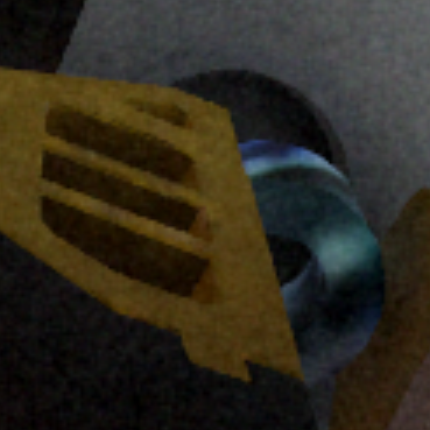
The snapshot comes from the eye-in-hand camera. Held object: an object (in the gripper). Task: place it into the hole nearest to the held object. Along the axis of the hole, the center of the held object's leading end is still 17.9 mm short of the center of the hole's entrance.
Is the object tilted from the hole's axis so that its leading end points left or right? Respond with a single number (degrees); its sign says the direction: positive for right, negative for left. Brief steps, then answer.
Leading end at (260, 240)
10 mm back along its center line: (269, 276)
If it were straight, that would be at (279, 255)
The difference has a component of 9.9 px left
At about 12.36 px/mm, that's 9.9 / 12.36 = 0.8 mm
Its tail end leans asin(0.8 / 10) = 5° that way, so its leading end points right
Answer: 5

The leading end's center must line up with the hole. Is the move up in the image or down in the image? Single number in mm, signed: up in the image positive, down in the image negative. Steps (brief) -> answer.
Leading end at (260, 240), hole at (228, 194)
Gap along the axis ≈ 17.9 mm
Pushed straight in, it lands at (230, 218)
Its miss has a component of 23.3 px down in the image
Scale that way ≈ 10.79 px/mm
Offset = 23.3 / 10.79 = 2.2 mm
Answer: 2.2
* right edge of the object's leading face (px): (366, 241)
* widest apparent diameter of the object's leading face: 213 px
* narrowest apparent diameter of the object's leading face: 201 px
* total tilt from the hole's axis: 11°
